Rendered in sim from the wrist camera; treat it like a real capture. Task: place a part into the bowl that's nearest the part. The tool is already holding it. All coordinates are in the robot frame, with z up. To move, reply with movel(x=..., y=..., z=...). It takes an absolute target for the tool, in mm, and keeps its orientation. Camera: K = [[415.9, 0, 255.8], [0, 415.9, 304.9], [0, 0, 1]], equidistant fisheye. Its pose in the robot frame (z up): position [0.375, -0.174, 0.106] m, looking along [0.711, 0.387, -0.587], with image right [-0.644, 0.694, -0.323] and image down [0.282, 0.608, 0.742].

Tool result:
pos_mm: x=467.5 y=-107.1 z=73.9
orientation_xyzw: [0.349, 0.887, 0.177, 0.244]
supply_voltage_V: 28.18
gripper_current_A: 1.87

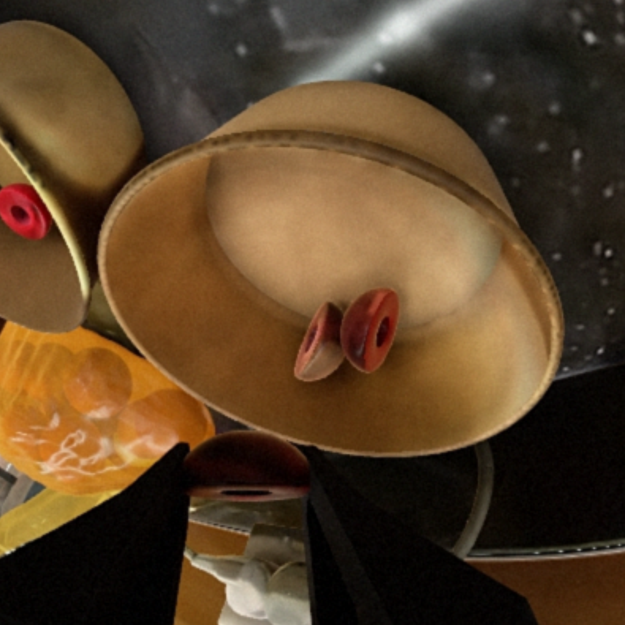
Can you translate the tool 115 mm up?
movel(x=467.5, y=-107.1, z=188.9)
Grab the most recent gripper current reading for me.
1.87 A
